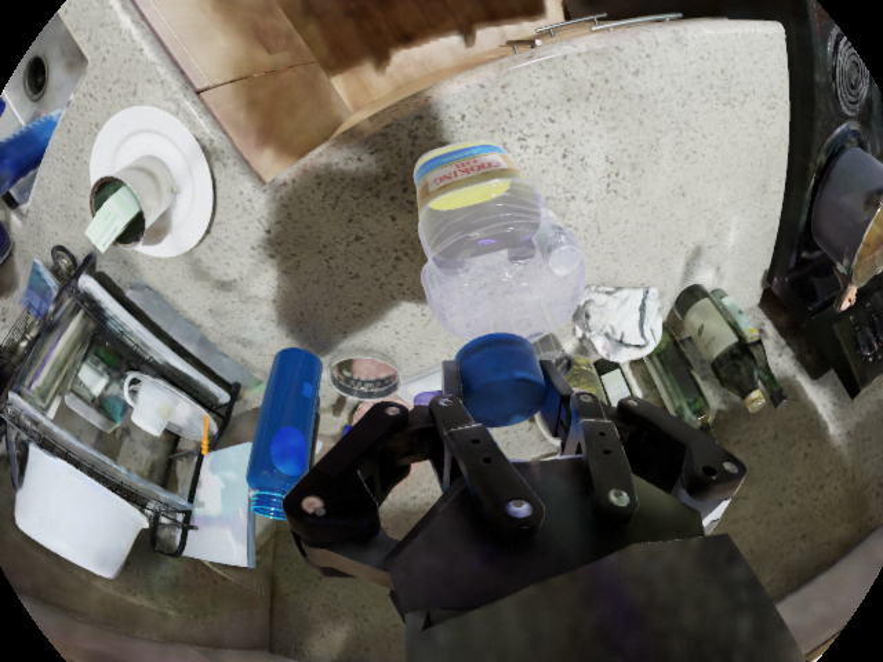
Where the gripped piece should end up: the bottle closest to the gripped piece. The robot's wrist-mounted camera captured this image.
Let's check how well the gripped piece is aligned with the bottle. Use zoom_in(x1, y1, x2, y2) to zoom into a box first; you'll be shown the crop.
zoom_in(370, 250, 600, 480)
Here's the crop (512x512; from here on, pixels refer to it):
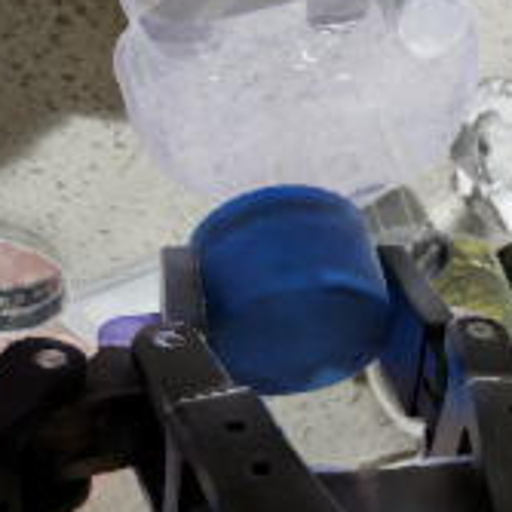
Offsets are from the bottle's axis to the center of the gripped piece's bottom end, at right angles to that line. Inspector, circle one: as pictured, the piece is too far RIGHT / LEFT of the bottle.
Left
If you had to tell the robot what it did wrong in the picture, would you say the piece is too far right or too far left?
I'd say it's too far left.
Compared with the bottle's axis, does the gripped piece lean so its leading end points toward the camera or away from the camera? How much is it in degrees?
away, 1°
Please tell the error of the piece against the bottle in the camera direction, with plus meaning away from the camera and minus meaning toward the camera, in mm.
-10 mm
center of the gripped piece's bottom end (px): [277, 247]
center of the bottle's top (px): [359, 226]
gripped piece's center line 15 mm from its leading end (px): [287, 301]
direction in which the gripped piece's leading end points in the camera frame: [-0.05, -0.71, 0.70]
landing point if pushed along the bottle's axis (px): [272, 223]
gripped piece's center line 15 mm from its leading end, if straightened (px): [289, 302]
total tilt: 1°
